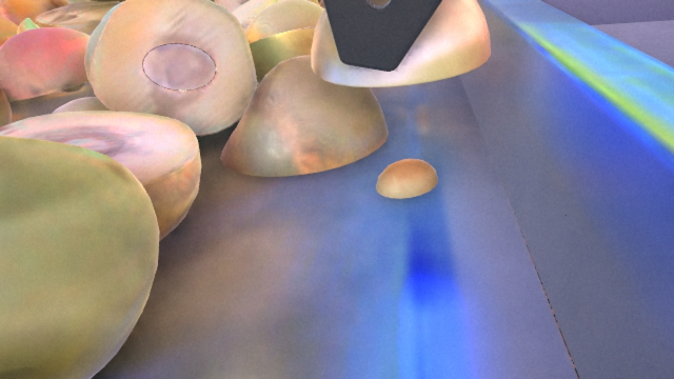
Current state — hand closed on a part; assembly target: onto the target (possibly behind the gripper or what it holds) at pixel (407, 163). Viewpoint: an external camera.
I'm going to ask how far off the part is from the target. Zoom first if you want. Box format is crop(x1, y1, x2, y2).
crop(290, 0, 580, 290)
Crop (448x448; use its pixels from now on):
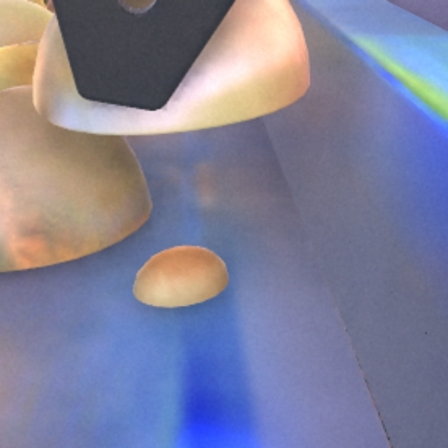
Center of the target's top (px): (181, 252)
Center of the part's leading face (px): (165, 89)
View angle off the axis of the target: 60°
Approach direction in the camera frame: [0.09, 0.84, 0.54]
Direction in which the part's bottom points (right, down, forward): [0.12, 0.83, 0.54]

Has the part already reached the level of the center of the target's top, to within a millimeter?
No
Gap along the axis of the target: 35.6 mm
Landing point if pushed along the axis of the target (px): (166, 241)

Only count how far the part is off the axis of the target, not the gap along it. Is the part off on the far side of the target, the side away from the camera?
Yes

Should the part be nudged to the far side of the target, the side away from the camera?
No

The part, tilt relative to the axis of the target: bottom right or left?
Right
